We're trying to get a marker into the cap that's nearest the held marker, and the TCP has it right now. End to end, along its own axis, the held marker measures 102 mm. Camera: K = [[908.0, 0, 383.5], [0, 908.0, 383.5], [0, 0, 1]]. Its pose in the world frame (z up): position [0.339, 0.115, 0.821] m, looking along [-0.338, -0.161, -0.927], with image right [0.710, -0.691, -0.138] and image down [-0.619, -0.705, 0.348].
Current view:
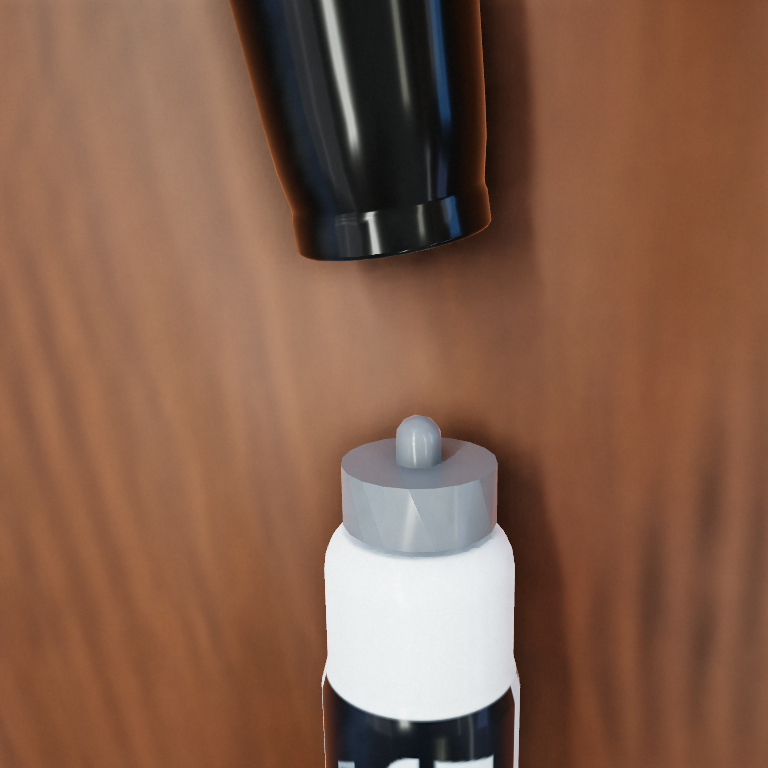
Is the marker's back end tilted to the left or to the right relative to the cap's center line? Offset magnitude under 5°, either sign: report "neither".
left

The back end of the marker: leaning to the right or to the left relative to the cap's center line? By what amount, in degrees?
8° left

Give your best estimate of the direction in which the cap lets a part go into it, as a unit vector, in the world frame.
[0.57, 0.82, 0.01]

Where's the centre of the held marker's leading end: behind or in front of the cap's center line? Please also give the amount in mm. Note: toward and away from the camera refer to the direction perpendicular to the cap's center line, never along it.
1.5 mm in front

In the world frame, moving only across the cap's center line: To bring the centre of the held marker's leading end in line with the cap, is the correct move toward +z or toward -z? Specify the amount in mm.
1.5 mm -z

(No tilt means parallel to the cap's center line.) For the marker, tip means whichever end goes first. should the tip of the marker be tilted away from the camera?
no

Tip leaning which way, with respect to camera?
Away from the camera.

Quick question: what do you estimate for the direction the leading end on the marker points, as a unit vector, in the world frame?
[0.67, 0.74, -0.10]

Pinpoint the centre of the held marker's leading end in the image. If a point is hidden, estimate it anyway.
[418, 415]

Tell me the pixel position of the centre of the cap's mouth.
[394, 236]

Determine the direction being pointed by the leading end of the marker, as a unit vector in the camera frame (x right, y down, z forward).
[-0.02, -0.97, -0.26]

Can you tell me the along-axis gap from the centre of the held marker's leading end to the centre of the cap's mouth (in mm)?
14.7

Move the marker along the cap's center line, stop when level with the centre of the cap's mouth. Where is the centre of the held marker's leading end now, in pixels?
[389, 241]

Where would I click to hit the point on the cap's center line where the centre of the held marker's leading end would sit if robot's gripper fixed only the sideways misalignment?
[422, 408]
